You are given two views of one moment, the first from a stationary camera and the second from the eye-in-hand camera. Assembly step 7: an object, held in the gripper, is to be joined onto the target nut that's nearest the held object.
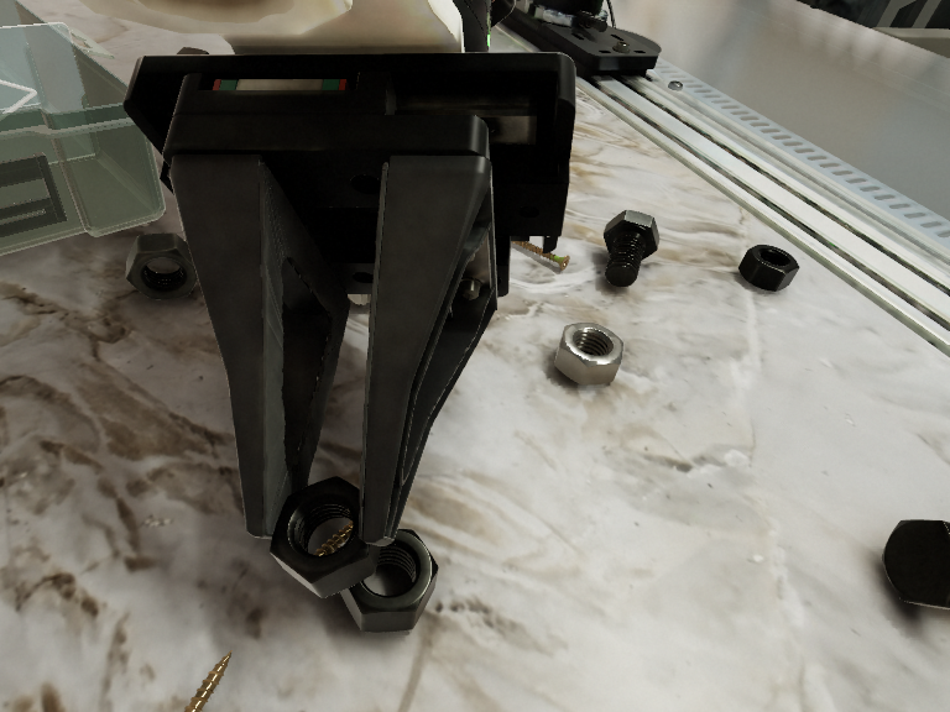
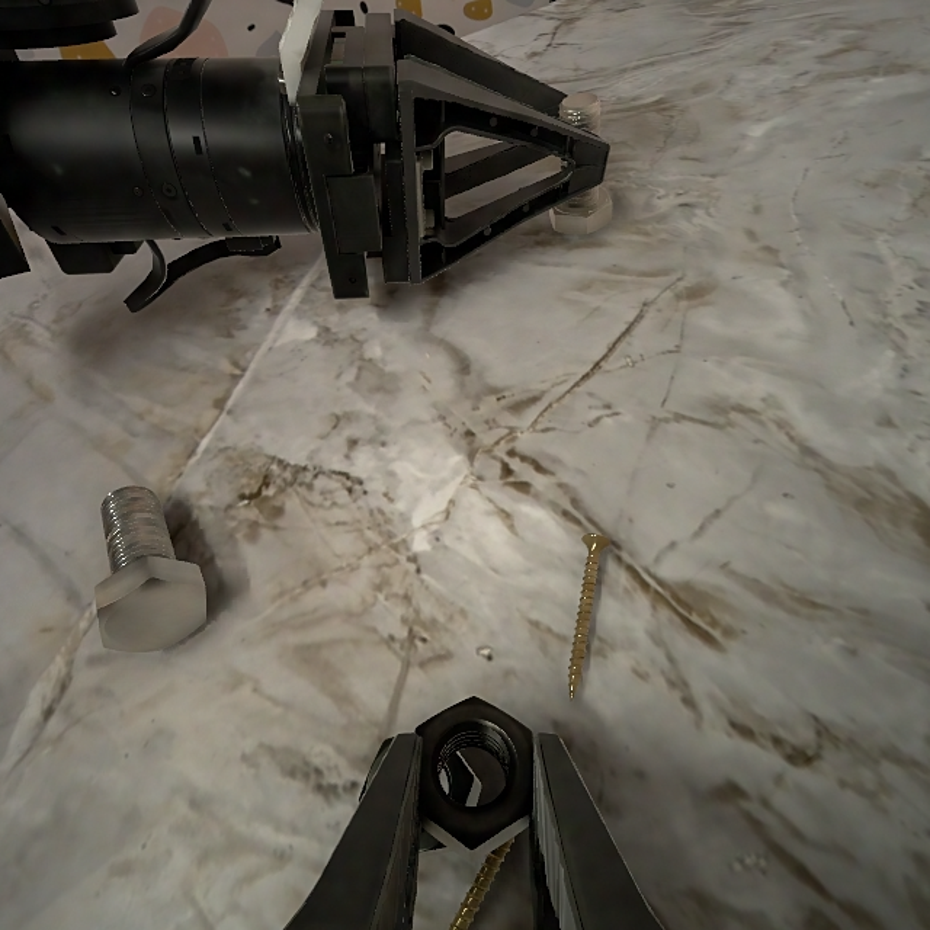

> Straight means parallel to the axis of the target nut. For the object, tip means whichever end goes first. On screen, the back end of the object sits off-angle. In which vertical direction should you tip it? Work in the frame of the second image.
Down
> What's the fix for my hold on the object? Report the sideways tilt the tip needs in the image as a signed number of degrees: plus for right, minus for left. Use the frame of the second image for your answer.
9.2°
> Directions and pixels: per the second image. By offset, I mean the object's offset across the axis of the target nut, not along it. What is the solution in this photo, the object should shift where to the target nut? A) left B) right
A
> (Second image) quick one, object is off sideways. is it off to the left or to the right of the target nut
to the right
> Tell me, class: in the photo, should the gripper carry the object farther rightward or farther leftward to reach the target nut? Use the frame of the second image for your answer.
It should carry it farther leftward.
